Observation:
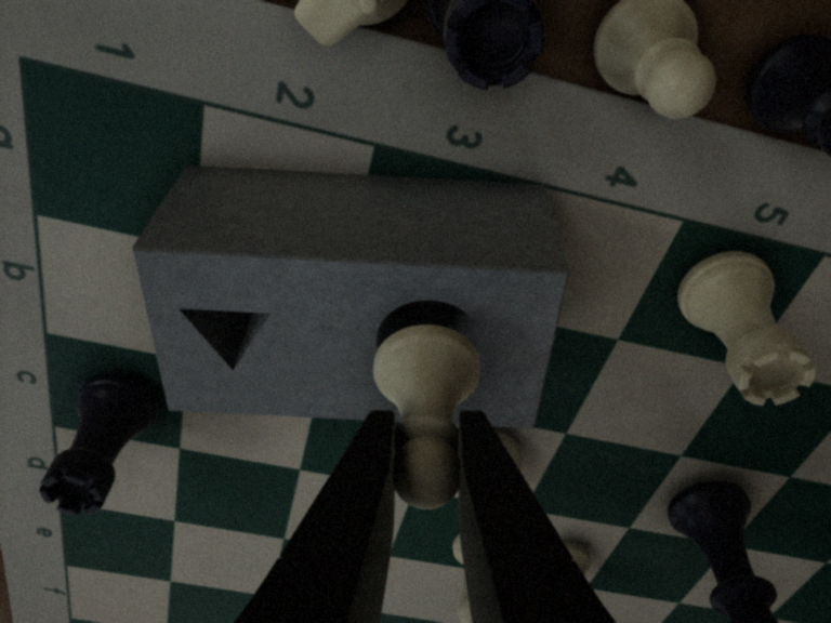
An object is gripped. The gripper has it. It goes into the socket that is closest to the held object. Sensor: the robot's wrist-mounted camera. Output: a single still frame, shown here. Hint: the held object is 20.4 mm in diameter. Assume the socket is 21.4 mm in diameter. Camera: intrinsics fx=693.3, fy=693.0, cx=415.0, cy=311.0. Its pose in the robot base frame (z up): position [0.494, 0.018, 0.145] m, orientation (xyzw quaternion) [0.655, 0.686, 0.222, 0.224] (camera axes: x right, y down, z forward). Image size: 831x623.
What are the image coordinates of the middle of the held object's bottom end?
(426, 362)
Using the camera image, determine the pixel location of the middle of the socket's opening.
(427, 342)
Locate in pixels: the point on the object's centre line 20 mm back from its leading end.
(426, 441)
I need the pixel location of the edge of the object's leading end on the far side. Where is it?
(426, 399)
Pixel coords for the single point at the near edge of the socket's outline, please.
(428, 300)
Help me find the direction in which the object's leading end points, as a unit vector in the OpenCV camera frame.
[0.01, -0.62, 0.78]
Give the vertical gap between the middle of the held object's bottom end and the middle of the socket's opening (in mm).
9
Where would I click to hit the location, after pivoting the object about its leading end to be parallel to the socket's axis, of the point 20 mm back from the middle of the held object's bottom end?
(426, 439)
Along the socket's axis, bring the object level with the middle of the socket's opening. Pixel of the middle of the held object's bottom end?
(426, 332)
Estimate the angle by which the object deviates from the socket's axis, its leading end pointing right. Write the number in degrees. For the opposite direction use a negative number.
-0.2
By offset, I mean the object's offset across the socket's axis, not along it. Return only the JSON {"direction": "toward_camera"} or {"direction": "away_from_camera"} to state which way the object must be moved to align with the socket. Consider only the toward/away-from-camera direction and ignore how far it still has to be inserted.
{"direction": "away_from_camera"}
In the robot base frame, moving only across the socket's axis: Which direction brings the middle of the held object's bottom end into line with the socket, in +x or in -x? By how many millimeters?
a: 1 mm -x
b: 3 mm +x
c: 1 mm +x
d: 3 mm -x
b
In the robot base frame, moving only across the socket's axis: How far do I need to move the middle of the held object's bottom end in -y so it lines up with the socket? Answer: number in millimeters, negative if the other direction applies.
0
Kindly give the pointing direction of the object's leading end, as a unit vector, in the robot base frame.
[-0.03, 0.00, -1.00]
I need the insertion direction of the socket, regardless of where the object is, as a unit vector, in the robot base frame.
[0.00, 0.00, -1.00]
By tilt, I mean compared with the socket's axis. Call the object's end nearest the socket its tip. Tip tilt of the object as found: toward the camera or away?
As found, the tip is tilted 1.6° toward the camera.
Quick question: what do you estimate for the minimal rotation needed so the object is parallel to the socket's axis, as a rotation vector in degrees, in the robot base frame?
[0, -2, 0]
